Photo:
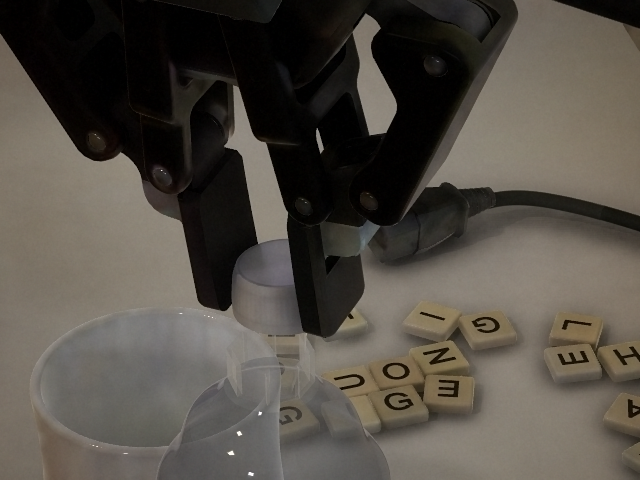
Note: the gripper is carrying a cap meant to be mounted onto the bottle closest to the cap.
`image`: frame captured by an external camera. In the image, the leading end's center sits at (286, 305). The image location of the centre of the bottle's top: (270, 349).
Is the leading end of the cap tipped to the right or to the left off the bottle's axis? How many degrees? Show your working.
Leading end at (286, 305)
10 mm back along its center line: (284, 272)
If it were straight, that would be at (286, 273)
The difference has a component of 1.8 px to the left
At about 3.91 px/mm, that's 1.8 / 3.91 = 0.5 mm
Its back end leans asin(0.5 / 10) = 3° that way, so its leading end points to the right
So: Right, 3°
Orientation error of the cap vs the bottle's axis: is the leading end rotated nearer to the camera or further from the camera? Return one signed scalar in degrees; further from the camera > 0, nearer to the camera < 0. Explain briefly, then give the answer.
Leading end at (286, 305)
10 mm back along its center line: (284, 272)
If it were straight, that would be at (286, 273)
The difference has a component of 0.6 px further from the camera
At about 2.12 px/mm, that's 0.6 / 2.12 = 0.3 mm
Its back end leans asin(0.3 / 10) = 2° that way, so its leading end points nearer to the camera
So: -2
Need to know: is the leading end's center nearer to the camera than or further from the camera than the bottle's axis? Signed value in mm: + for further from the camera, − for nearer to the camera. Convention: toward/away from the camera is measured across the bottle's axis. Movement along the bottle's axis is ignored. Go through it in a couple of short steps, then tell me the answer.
Leading end at (286, 305), bottle at (270, 349)
Gap along the axis ≈ 9.3 mm
Pushed straight on, it lands at (287, 335)
Its miss has a component of 13.1 px further from the camera
Scale that way ≈ 2.2 px/mm
Offset = 13.1 / 2.2 = 6.0 mm
So: 6.0
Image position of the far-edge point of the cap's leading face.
(285, 277)
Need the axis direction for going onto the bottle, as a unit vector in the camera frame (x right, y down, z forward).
[0.01, 0.85, 0.53]
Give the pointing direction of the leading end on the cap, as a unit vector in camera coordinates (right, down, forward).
[0.06, 0.86, 0.50]
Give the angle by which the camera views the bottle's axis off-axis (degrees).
55°
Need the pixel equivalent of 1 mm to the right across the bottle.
3.9
